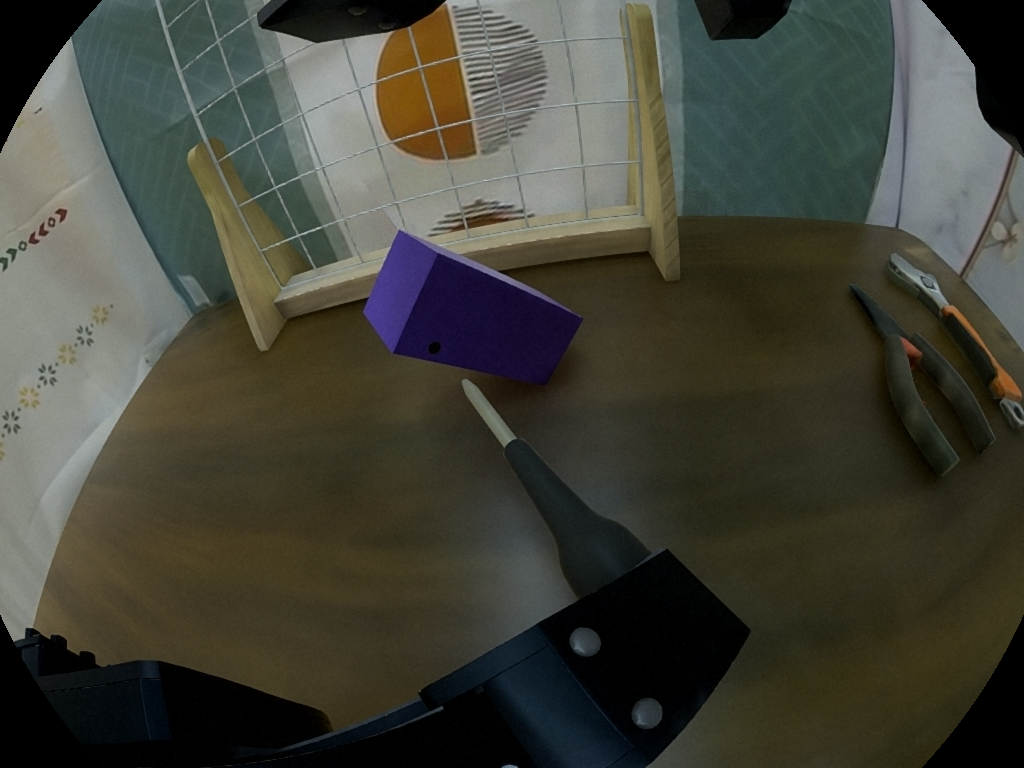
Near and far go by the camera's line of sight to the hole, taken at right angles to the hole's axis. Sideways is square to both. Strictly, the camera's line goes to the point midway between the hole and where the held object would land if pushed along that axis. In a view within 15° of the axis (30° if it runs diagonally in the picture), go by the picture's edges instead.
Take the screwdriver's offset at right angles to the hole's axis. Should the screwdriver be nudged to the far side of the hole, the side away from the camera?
Yes
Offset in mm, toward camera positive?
2.2 mm
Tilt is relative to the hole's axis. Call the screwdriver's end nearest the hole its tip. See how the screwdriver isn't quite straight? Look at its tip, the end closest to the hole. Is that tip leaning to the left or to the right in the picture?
Right
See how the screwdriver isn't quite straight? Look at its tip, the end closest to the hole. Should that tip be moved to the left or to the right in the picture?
Left
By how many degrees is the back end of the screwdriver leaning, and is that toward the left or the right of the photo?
4°, toward the left.
